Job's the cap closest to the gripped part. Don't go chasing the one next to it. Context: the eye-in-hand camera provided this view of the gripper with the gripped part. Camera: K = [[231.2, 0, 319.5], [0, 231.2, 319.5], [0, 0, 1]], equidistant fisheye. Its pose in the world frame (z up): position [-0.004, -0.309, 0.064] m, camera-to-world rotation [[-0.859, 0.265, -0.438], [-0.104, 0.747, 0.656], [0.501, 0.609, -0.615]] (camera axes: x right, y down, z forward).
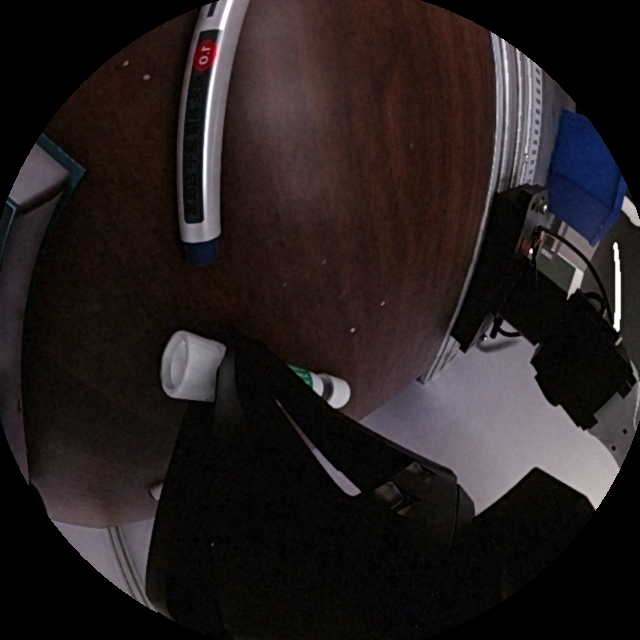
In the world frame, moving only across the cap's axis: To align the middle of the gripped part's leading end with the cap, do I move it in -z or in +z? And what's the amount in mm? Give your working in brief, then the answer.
Move down in the image ≈ 0.0 mm, along [0.55, 0.53, 0.65]
Move away from the camera ≈ 2.5 mm, along [0.46, 0.45, -0.76]
z: 0.0 × 0.65 + 2.5 × -0.76 = -1.9 mm
Answer: -z, 1.9 mm
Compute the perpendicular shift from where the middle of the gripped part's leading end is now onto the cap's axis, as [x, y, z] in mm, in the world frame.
[1.2, 1.1, -1.9]
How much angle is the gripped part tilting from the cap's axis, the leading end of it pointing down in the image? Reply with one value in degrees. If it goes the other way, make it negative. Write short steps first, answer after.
Leading end at [311, 388]
50 mm back along its center line: [238, 376]
If it were straight, that would be at [233, 368]
The difference has a component of 6.2 px down in the image
At about 2.81 px/mm, that's 6.2 / 2.81 = 2.2 mm
Its tail end leans asin(2.2 / 50) = 3° that way, so its leading end points up in the image
Answer: -3
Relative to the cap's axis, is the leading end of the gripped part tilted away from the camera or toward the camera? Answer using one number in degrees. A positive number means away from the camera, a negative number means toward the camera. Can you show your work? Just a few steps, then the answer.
If it were straight, the gripped part would be seen about 35° from end-on
It's seen about 31° from end-on
Its tail end leans 35 - 31 = 4° toward the camera, so its leading end points away from the camera
Answer: +4
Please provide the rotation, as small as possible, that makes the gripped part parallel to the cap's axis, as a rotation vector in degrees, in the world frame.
[3, 3, 1]
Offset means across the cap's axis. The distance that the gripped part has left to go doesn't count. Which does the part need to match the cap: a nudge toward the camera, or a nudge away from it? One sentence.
It needs a nudge away from the camera.
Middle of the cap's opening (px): [318, 389]
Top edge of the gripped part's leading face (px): [313, 374]
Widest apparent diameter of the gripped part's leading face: 28 px
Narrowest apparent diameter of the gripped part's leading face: 25 px
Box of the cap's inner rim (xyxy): [306, 375, 331, 404]
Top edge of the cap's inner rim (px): [321, 375]
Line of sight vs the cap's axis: 33°
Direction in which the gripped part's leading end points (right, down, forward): [0.47, 0.31, 0.82]
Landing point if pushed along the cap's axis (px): [322, 390]
